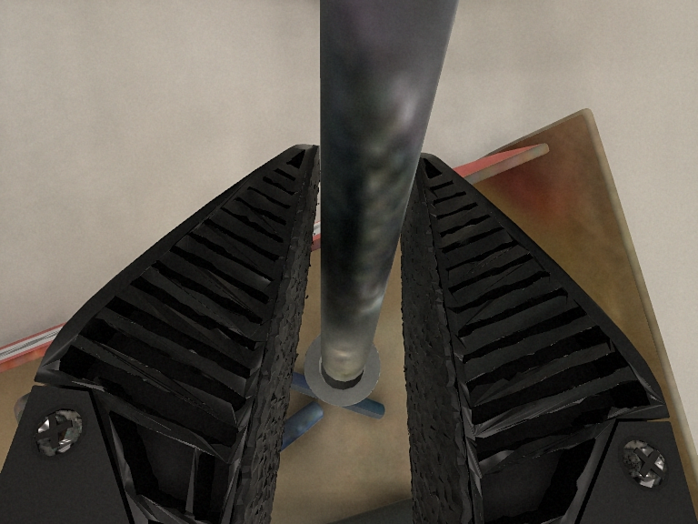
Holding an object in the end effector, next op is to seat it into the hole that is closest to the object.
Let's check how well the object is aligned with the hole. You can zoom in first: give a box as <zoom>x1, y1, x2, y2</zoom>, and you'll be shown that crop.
<zoom>290, 280, 460, 450</zoom>
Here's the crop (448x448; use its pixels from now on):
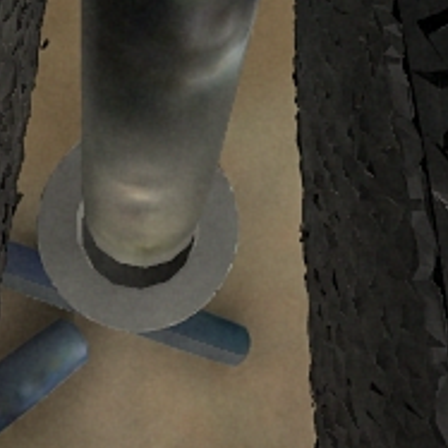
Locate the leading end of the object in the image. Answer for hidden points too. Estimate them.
(141, 214)
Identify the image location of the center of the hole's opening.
(138, 223)
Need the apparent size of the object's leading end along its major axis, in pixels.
113 px
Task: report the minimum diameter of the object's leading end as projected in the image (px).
106 px
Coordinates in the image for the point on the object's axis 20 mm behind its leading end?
(150, 140)
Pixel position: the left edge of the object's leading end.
(84, 213)
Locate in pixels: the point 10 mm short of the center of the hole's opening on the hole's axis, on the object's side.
(137, 217)
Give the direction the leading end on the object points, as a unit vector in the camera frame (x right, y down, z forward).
[-0.06, 0.59, 0.81]
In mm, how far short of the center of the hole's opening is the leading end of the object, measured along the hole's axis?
Hard to tell when looking along the axis: probably 6 to 21 mm. A side view would help.
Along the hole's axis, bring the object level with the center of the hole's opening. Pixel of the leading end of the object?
(141, 220)
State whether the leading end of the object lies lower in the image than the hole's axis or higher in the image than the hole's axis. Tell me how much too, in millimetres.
0 mm
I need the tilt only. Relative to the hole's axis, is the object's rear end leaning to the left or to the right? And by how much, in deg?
right, 3°
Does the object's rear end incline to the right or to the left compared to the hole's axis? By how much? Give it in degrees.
right, 3°
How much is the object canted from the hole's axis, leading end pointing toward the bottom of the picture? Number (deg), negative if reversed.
17
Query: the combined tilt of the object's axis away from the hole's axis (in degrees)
18°
